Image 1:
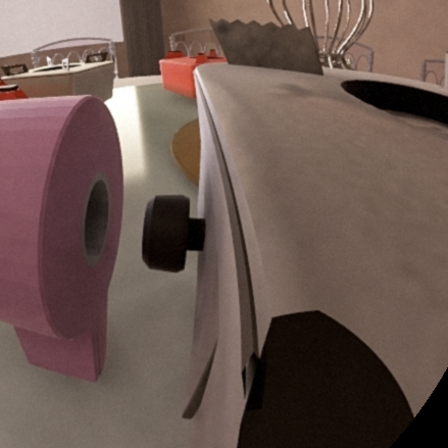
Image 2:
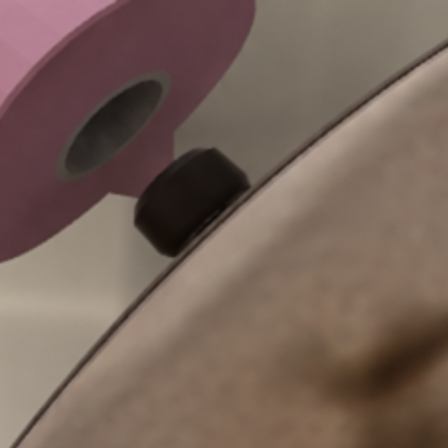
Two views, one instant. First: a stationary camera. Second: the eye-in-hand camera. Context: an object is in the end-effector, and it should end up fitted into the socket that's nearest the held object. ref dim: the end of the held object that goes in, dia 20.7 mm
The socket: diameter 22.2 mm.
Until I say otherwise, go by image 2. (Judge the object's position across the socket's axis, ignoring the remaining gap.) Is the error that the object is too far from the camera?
Yes
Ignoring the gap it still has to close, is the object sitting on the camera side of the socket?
No
